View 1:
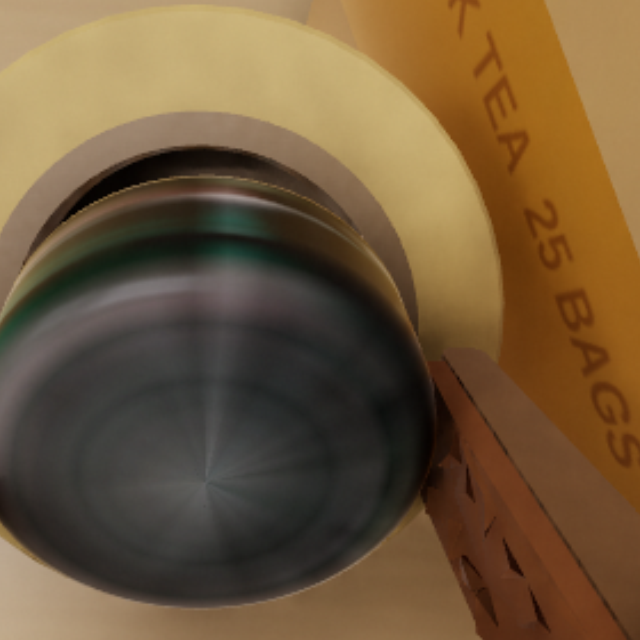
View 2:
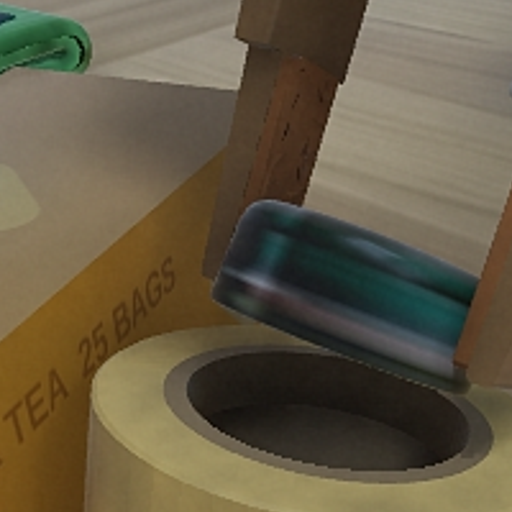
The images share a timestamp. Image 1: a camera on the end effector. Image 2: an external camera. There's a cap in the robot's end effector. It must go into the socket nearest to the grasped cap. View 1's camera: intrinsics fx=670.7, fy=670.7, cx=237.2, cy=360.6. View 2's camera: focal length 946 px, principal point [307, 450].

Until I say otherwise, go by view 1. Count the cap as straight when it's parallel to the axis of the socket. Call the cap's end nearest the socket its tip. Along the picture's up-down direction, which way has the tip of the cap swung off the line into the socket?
Upward
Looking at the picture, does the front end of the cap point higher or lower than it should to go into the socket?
higher
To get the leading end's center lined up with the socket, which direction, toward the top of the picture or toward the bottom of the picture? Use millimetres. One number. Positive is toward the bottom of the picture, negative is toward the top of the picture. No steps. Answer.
0
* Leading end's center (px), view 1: [207, 367]
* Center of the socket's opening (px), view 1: [202, 342]
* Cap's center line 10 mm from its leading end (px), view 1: [207, 430]
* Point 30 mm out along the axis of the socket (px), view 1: [198, 439]
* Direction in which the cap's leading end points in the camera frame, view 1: [-0.04, -0.57, 0.82]
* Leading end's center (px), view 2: [338, 347]
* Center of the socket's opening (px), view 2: [329, 403]
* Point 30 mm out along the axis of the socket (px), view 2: [364, 208]
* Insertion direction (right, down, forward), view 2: [-0.15, 0.89, 0.43]
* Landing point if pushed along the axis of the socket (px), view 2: [328, 401]
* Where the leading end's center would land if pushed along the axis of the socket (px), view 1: [207, 346]
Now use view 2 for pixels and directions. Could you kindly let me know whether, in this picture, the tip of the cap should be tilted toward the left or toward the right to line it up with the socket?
The tip should be tilted toward the right.
